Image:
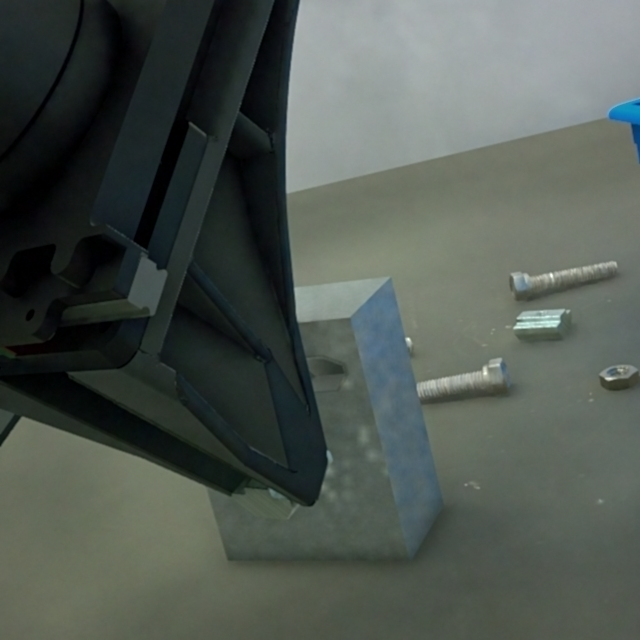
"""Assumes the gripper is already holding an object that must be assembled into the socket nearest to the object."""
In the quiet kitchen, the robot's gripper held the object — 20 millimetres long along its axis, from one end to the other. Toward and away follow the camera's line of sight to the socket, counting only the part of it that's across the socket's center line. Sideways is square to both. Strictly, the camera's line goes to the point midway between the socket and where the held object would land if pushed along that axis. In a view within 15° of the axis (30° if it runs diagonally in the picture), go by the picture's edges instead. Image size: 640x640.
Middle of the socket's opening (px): x=313, y=374
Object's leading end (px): x=303, y=455
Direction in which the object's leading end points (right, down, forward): [0.51, -0.53, 0.68]
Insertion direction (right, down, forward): [0.38, -0.36, 0.85]
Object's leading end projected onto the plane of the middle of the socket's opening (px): x=353, y=397
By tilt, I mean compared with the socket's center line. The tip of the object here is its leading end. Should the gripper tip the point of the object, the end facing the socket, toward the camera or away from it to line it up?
Away from it
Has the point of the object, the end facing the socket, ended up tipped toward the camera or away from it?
Toward the camera
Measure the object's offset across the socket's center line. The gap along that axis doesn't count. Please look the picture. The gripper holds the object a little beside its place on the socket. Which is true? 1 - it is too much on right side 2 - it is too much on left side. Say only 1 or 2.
1
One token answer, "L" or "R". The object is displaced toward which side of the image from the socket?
R
